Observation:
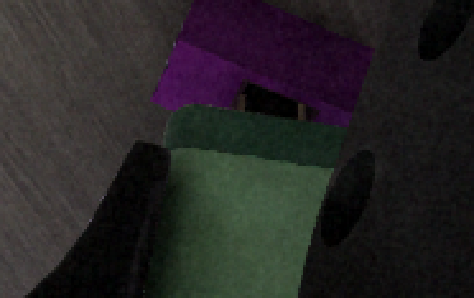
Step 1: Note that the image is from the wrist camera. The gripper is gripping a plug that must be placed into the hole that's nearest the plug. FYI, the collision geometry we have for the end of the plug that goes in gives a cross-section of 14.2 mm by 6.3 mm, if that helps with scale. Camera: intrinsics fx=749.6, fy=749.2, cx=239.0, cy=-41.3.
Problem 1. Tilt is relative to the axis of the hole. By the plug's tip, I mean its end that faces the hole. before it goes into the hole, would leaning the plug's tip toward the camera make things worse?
no
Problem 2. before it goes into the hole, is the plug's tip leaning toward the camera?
no
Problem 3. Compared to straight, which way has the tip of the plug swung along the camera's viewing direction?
Away from the camera
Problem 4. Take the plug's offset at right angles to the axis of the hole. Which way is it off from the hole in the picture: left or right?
Left
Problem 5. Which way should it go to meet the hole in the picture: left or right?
Right
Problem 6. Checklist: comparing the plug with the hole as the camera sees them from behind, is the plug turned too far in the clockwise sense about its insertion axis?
No
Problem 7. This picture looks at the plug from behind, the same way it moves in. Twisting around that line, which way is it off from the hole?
Counterclockwise.
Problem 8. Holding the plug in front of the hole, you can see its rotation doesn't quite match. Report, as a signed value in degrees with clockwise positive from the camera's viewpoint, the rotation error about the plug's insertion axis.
-13 degrees
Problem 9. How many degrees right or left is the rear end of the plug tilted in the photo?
7° right.
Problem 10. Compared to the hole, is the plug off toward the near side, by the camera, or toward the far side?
Toward the near side, 5.7 mm.
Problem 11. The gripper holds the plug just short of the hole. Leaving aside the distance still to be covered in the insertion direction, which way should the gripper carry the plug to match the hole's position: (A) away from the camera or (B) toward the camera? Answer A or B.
A
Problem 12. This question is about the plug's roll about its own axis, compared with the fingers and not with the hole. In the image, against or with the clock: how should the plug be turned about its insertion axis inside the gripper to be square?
with the clock
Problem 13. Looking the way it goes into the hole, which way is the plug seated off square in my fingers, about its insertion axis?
Counterclockwise
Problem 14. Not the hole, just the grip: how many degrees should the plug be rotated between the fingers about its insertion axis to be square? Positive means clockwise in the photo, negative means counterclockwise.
12°
